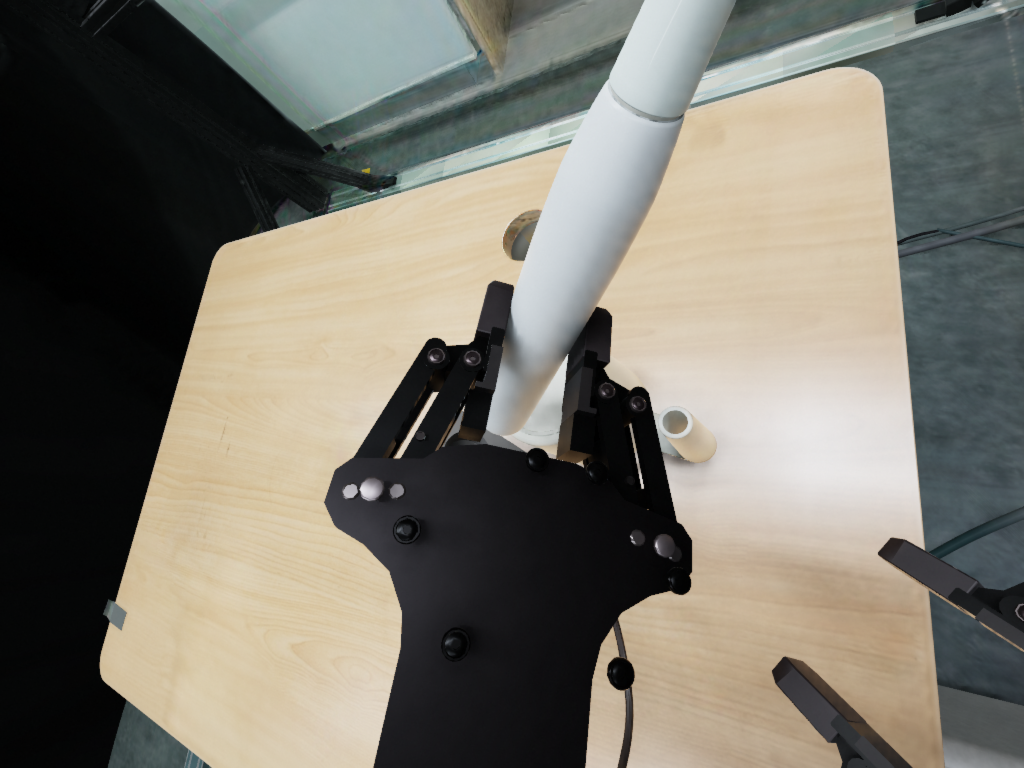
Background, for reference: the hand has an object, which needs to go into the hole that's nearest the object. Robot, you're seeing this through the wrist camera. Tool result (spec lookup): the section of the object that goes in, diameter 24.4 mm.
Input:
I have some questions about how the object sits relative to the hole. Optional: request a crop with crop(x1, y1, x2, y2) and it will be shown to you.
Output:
crop(380, 250, 650, 520)
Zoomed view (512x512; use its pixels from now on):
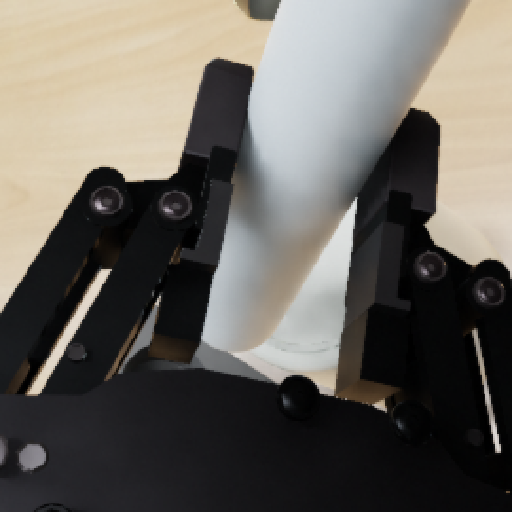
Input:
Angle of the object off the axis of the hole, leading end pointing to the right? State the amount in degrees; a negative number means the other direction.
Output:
0.0
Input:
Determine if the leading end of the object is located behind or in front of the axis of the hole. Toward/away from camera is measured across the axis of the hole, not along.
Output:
In front
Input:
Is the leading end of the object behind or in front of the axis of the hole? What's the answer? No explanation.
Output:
In front
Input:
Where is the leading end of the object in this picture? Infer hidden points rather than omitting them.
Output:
[231, 308]
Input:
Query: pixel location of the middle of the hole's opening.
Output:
[165, 384]
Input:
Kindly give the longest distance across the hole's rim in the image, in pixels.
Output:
88 px
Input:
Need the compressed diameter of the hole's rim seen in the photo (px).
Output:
84 px
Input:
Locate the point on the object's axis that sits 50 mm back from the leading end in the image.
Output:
[277, 208]
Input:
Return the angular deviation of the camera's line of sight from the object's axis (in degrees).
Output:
25.5°
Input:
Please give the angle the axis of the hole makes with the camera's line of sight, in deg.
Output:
18.8°
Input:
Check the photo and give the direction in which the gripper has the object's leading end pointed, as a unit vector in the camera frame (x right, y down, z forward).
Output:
[-0.20, 0.45, 0.87]
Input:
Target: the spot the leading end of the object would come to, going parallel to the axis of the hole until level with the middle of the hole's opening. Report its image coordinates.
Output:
[188, 403]
